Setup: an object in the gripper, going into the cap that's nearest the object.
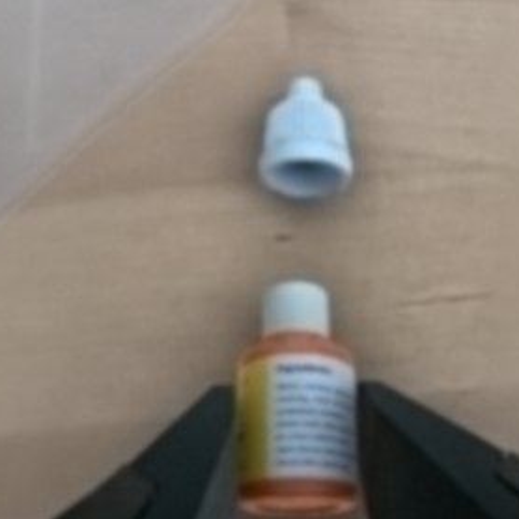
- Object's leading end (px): [295, 297]
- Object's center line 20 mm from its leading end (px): [296, 408]
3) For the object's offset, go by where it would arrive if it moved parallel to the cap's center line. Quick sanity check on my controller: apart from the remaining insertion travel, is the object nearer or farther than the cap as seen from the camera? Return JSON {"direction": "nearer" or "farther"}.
{"direction": "nearer"}
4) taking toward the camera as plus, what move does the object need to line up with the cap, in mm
-3.2 mm
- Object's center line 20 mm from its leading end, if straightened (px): [292, 413]
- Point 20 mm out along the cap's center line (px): [305, 280]
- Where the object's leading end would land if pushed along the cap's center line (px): [296, 171]
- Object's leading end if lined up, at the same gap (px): [304, 302]
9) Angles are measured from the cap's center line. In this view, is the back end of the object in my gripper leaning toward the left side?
No
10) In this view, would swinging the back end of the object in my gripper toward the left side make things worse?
No
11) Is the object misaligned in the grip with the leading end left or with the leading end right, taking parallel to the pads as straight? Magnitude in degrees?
3° right
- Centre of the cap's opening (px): [305, 179]
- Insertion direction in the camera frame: [0.04, -0.98, 0.19]
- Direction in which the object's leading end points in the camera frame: [0.03, -0.93, 0.36]
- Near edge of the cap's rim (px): [305, 161]
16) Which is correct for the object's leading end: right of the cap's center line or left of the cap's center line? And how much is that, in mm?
1.7 mm left
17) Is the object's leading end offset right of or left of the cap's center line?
Left
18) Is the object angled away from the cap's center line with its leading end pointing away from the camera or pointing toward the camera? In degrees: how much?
10° away
